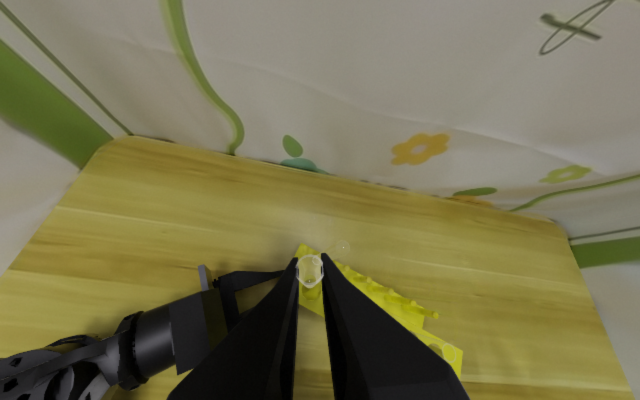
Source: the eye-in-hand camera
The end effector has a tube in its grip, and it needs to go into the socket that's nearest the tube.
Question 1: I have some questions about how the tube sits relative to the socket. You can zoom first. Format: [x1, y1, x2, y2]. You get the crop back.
[250, 240, 350, 340]
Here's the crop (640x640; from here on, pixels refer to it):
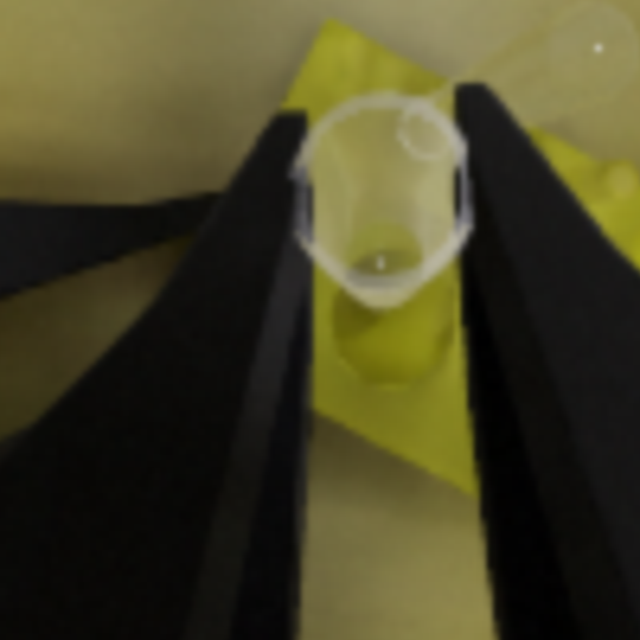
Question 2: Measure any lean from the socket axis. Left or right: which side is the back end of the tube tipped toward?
Left
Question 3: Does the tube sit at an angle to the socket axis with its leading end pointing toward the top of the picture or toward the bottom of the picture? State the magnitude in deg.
3° down
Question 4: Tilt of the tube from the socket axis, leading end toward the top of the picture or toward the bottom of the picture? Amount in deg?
3° down
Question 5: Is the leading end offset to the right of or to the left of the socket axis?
left
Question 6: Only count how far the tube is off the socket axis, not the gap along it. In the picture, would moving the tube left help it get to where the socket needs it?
No
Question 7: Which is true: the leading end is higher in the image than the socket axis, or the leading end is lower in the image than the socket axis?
higher
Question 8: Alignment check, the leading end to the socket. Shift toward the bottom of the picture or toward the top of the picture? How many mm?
9 mm down
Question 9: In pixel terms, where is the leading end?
(383, 265)
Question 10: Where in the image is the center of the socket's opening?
(394, 316)
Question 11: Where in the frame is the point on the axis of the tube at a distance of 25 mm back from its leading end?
(383, 258)
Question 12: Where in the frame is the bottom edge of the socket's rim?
(393, 388)
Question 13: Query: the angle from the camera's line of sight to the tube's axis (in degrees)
2
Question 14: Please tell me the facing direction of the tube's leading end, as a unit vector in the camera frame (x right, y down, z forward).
[-0.05, 0.44, 0.90]
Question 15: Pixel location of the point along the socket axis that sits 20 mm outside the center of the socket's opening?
(411, 322)
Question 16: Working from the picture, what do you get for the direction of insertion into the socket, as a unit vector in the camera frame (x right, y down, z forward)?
[-0.18, 0.38, 0.90]
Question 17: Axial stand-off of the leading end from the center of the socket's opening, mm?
Hard to tell from nearly end-on: roughly 0 to 14 mm. A look from the side would settle it.
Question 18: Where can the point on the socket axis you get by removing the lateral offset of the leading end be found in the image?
(398, 317)
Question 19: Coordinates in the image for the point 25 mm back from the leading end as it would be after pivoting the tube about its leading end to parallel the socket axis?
(404, 266)
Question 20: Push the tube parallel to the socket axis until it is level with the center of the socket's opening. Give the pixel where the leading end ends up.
(380, 264)
